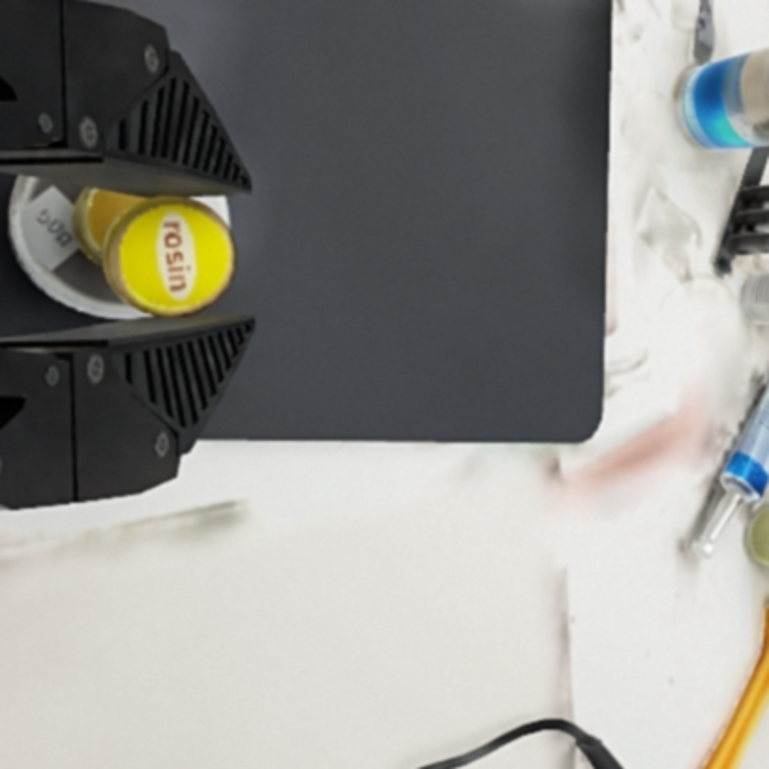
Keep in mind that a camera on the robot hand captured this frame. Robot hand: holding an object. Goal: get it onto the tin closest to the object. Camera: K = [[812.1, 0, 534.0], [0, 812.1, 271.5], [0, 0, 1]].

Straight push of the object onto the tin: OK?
No. Move the object 3 mm left and 11 mm up in the image. Then slide it straight on.
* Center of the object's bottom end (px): [168, 256]
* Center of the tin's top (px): [137, 219]
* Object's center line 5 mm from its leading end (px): [172, 256]
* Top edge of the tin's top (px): [138, 171]
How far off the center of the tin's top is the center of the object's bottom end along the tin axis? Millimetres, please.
Can't tell exactly when looking along the axis: roughly 10 to 36 mm. A side view would help.
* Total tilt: 1°
